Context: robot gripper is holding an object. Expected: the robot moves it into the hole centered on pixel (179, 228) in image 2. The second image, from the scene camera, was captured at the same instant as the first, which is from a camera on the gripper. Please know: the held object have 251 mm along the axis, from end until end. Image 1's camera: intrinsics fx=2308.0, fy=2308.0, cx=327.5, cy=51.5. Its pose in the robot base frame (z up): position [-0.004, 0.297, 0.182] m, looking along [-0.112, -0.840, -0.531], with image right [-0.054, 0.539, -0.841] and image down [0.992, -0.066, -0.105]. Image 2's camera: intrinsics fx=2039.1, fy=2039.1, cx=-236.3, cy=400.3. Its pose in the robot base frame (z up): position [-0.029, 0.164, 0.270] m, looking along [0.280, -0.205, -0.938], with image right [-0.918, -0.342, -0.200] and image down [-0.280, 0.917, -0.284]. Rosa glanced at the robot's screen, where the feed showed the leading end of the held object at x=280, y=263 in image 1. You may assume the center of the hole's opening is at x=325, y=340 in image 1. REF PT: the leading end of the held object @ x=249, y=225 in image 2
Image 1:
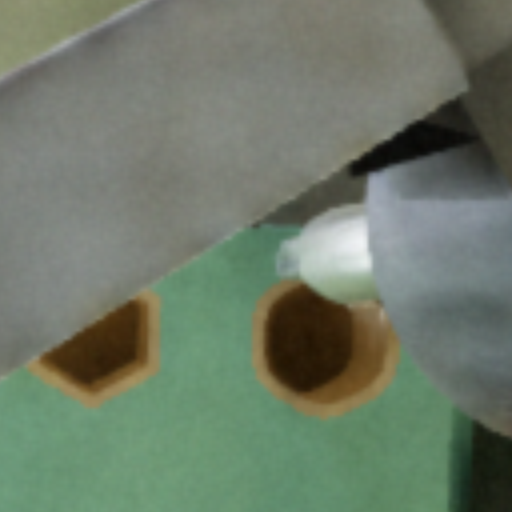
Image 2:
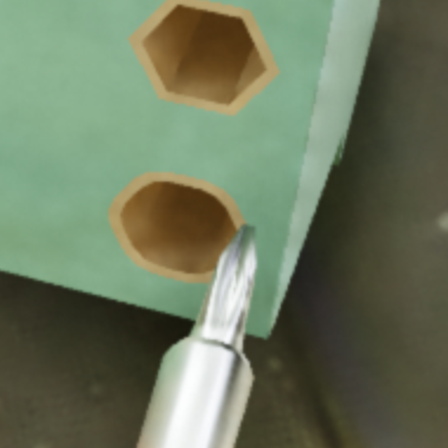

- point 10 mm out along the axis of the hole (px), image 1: x=336, y=341
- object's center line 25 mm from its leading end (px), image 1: x=362, y=250
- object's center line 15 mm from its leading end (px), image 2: x=218, y=336
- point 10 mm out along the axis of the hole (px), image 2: x=155, y=285
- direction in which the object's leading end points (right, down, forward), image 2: [0.33, -0.85, 0.42]
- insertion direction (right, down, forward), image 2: [0.39, -0.70, 0.59]
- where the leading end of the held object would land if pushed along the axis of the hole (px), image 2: x=255, y=210
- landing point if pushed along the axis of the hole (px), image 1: x=278, y=264
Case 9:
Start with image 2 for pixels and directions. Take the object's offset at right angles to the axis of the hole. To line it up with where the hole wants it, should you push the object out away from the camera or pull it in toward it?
Push out
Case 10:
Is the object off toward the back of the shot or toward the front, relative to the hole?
Toward the front
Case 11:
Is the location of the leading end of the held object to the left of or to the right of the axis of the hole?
right
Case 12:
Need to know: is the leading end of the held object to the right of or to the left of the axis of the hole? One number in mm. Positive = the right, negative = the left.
7.2
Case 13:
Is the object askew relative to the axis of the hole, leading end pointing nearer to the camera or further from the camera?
nearer
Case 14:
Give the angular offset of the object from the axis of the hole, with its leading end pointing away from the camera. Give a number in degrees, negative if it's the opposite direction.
-12.7
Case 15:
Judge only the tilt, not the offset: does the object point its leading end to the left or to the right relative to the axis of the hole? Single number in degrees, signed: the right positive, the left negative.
-4.8
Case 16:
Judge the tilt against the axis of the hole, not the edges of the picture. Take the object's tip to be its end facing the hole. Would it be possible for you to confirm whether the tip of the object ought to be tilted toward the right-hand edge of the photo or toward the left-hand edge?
It ought to be tilted toward the right-hand edge.
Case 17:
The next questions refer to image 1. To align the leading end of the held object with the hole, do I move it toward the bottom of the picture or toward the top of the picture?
down
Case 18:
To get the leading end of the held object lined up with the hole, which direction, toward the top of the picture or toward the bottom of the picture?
down
